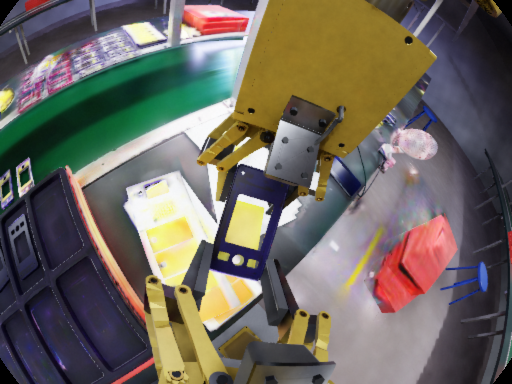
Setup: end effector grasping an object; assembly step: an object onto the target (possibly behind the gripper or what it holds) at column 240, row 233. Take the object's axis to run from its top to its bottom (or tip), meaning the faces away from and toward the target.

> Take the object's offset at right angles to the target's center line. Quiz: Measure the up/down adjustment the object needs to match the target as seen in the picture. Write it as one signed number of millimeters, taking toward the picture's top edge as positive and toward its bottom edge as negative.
+2.5 mm
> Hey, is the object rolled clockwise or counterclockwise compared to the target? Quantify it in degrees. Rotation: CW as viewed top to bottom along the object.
clockwise, 2°
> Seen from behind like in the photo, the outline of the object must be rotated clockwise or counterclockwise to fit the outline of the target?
counterclockwise
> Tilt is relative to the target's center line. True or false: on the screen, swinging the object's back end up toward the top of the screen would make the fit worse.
False
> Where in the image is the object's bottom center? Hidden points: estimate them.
(248, 224)
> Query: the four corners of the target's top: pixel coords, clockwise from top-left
(228, 197), (265, 207), (254, 272), (212, 263)
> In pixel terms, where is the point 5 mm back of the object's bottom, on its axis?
(249, 224)
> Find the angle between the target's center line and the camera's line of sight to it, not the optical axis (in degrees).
20°
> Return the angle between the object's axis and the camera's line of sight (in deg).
11°
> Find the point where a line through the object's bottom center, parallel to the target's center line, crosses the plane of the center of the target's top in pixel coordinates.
(239, 235)
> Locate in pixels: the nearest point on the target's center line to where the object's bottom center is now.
(249, 221)
